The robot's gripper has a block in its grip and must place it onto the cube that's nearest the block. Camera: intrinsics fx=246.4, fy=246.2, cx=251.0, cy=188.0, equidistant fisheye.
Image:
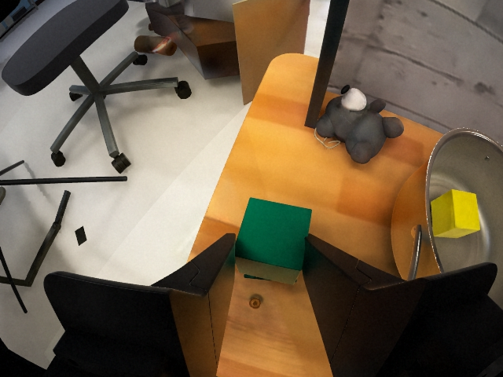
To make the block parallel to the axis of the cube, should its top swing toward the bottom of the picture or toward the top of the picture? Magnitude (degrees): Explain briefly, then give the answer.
Lower end at [272, 253]
20 mm back along its center line: [273, 239]
If it were straight, that would be at [273, 248]
The difference has a component of 9.5 px toward the top of the picture
At about 2.16 px/mm, that's 9.5 / 2.16 = 4.4 mm
Its top leans asin(4.4 / 20) = 13° that way, so its lower end points toward the bottom of the picture
So: Down, 13 deg

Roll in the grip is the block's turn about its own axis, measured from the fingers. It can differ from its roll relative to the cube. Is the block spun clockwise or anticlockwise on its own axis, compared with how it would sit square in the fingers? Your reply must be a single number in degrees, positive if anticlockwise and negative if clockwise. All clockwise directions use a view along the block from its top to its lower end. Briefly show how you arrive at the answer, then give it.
Across its lower end, its midline runs from [245, 247] to [299, 259]
Square in the fingers, that would run from [244, 254] to [299, 252]
So it's rolled about 15° clockwise
So: -15

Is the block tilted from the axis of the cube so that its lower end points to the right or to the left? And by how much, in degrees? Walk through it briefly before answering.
Lower end at [272, 253]
20 mm back along its center line: [273, 239]
If it were straight, that would be at [273, 248]
The difference has a component of 0.2 px to the left
At about 2.2 px/mm, that's 0.2 / 2.2 = 0.1 mm
Its top leans asin(0.1 / 20) = 0° that way
So: 0 deg

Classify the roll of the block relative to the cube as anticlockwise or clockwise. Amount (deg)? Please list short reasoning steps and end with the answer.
Across its lower end, its midline runs from [245, 247] to [299, 259]
Matched to the cube, that would run from [244, 250] to [299, 255]
So it's rolled about 8° clockwise
So: Clockwise, 8 deg
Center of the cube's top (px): [272, 254]
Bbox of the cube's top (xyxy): [243, 225, 301, 282]
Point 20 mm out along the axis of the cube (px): [274, 249]
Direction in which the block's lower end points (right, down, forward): [0.05, 0.56, 0.83]
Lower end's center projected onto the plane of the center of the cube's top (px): [271, 254]
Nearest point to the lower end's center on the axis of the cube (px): [273, 253]
